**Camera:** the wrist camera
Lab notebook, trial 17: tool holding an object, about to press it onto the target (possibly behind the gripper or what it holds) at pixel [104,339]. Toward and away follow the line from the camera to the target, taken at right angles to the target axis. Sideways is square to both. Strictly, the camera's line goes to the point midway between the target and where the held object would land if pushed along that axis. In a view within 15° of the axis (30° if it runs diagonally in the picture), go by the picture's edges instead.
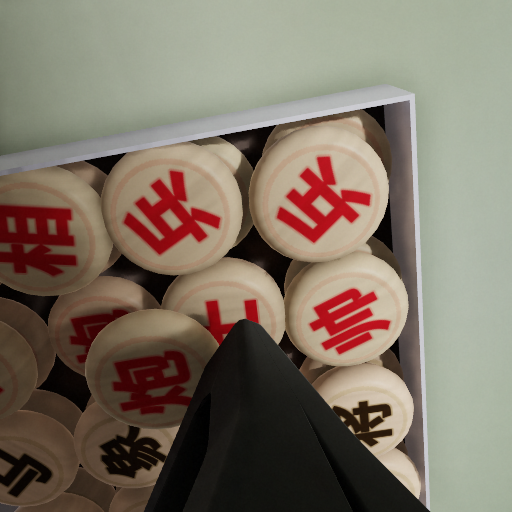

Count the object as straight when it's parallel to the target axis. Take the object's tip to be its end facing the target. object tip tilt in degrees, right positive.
-2
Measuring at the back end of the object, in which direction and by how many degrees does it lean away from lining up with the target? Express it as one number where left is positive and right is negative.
-2°
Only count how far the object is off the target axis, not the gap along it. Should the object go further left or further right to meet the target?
left
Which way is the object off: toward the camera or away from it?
Toward the camera, 6.9 mm.
